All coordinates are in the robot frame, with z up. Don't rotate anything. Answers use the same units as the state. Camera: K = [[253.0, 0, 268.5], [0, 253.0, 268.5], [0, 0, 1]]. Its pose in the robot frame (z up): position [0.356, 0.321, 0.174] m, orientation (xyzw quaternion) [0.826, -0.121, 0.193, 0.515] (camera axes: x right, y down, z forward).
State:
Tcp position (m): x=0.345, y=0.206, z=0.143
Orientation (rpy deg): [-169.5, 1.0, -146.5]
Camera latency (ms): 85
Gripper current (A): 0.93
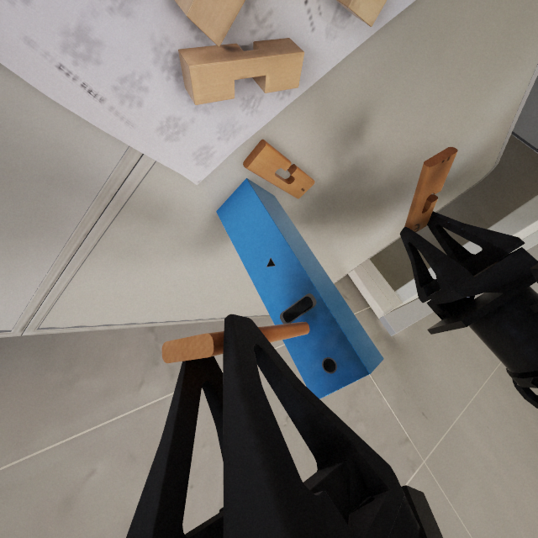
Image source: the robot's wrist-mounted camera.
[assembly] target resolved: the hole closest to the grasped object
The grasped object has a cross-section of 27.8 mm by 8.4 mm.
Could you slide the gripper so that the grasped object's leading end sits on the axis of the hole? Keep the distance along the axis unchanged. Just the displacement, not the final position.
x=0.002, y=0.001, z=-0.014
